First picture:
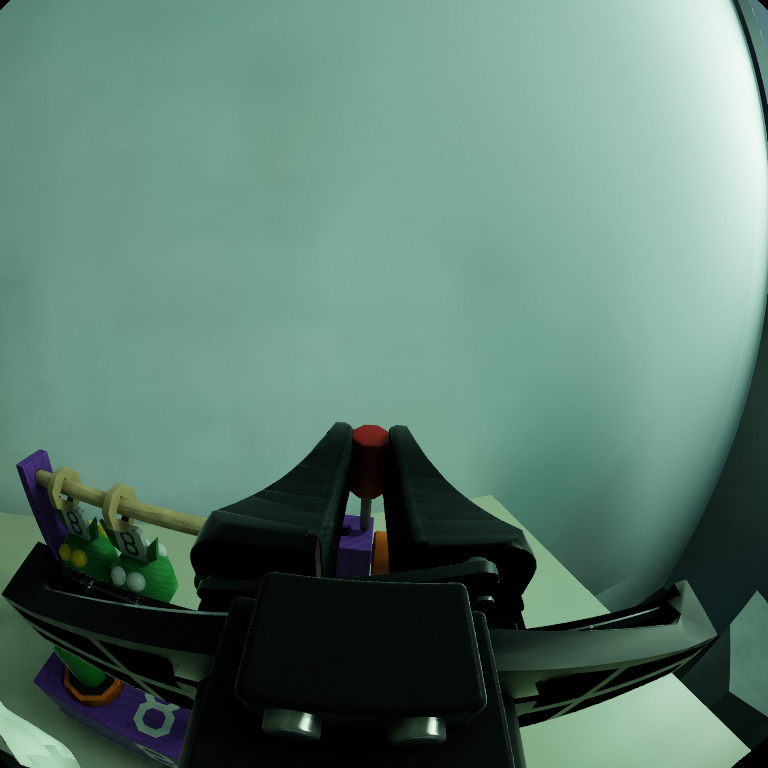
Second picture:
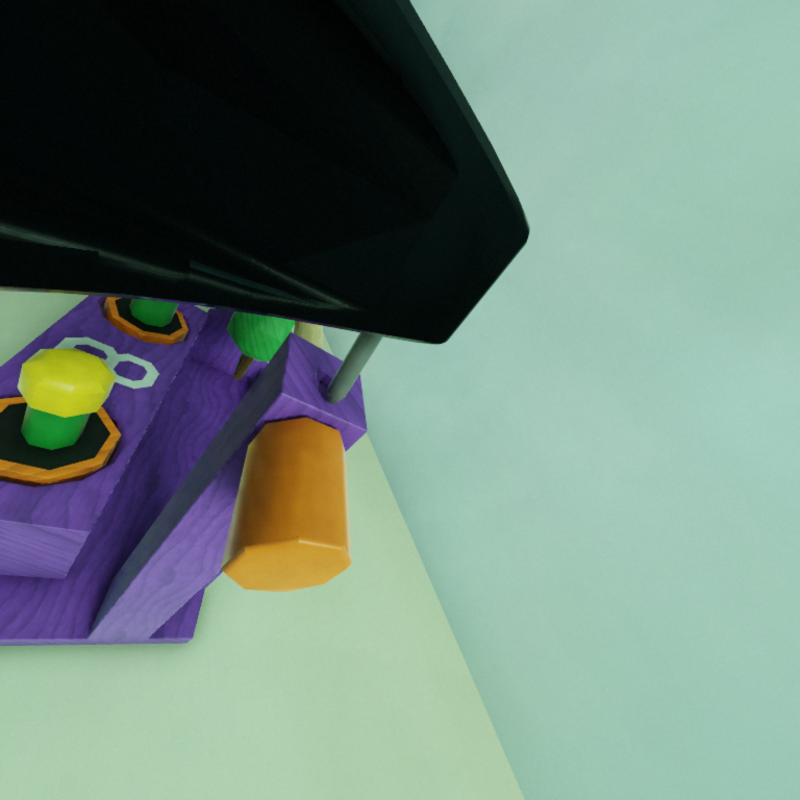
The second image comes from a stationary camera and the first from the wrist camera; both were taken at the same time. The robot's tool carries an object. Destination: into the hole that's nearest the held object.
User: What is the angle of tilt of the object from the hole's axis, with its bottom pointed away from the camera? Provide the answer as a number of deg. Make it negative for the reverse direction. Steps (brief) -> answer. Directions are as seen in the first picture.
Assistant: Bottom at (364, 530)
30 mm back along its center line: (368, 475)
If it were straight, that would be at (369, 468)
The difference has a component of 6.8 px toward the camera
At about 1.41 px/mm, that's 6.8 / 1.41 = 4.8 mm
Its top leans asin(4.8 / 30) = 9° that way, so its bottom points away from the camera
Answer: 9
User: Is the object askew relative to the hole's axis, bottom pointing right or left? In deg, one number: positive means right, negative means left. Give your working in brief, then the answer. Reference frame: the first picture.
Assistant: Bottom at (364, 530)
30 mm back along its center line: (368, 475)
If it were straight, that would be at (369, 468)
The difference has a component of 1.4 px left
At about 2.79 px/mm, that's 1.4 / 2.79 = 0.5 mm
Its top leans asin(0.5 / 30) = 1° that way, so its bottom points right
Answer: 1
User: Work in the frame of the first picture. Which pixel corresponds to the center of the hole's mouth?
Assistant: (343, 530)
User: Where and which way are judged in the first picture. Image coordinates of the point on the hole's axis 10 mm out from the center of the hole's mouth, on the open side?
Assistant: (344, 510)
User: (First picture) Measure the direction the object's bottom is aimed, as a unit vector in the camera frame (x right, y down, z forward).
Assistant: [-0.08, 0.89, 0.44]
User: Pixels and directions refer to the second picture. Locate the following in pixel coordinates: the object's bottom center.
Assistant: (330, 401)
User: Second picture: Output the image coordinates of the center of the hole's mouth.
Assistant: (328, 379)
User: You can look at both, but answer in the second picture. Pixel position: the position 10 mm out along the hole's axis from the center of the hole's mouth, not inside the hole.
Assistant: (352, 351)
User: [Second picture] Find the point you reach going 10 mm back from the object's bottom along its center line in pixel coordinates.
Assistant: (350, 369)
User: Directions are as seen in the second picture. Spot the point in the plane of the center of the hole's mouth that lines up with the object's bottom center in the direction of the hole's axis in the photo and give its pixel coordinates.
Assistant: (329, 403)
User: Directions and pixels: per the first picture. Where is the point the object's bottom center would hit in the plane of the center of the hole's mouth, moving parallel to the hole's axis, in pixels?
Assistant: (364, 532)
